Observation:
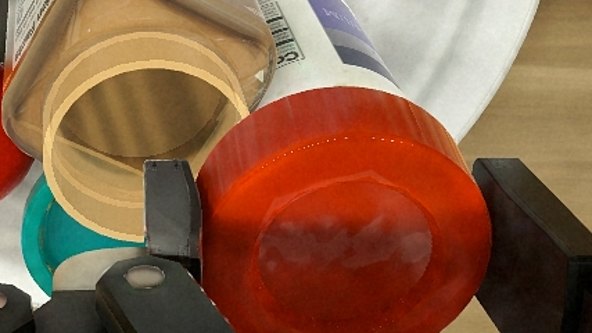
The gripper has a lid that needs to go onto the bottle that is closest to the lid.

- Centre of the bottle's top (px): [150, 155]
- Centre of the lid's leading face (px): [328, 208]
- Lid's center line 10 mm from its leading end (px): [341, 245]
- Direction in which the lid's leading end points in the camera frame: [-0.04, -0.49, 0.87]
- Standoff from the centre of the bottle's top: 19.6 mm
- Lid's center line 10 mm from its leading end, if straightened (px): [344, 245]
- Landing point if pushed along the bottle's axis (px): [301, 144]

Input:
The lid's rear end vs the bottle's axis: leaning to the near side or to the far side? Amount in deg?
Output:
1° to the near side

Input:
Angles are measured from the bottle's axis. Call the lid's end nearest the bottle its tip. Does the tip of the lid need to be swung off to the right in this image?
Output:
No.

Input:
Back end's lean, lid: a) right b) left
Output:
b
